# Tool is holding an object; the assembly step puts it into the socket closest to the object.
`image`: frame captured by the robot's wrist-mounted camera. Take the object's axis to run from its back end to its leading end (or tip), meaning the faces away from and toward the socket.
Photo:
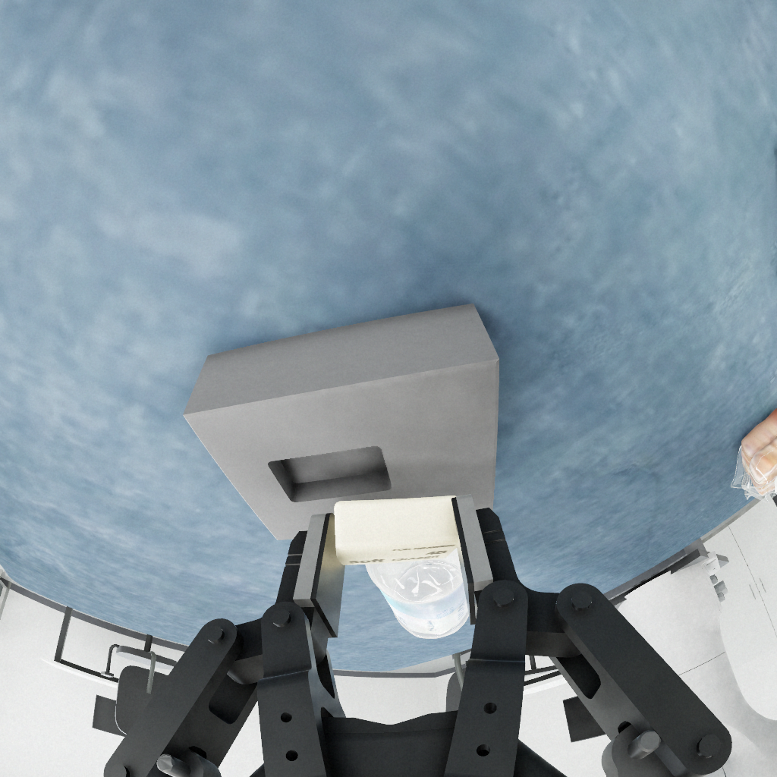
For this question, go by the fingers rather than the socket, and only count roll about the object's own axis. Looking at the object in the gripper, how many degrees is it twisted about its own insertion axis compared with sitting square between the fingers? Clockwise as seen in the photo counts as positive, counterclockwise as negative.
15.0°
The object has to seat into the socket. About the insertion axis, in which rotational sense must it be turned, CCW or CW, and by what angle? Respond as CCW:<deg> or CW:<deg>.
CCW:14.8
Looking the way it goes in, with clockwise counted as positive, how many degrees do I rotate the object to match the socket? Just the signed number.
-14.8
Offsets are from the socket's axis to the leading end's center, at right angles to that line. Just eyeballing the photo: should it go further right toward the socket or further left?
It should go further left.
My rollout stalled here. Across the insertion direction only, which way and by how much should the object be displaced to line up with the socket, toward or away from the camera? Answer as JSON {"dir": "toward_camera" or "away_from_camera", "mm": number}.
{"dir": "away_from_camera", "mm": 3}
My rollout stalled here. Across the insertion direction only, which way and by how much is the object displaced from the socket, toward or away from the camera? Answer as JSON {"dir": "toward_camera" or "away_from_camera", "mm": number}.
{"dir": "toward_camera", "mm": 3}
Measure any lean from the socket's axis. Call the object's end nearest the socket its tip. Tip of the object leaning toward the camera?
Yes
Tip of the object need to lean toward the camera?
No
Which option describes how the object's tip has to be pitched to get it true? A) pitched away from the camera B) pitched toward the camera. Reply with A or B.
A
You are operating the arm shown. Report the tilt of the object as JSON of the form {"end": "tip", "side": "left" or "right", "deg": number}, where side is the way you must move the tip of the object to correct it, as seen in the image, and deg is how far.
{"end": "tip", "side": "right", "deg": 1.6}
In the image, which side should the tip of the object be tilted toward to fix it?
Right
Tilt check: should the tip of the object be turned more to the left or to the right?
right
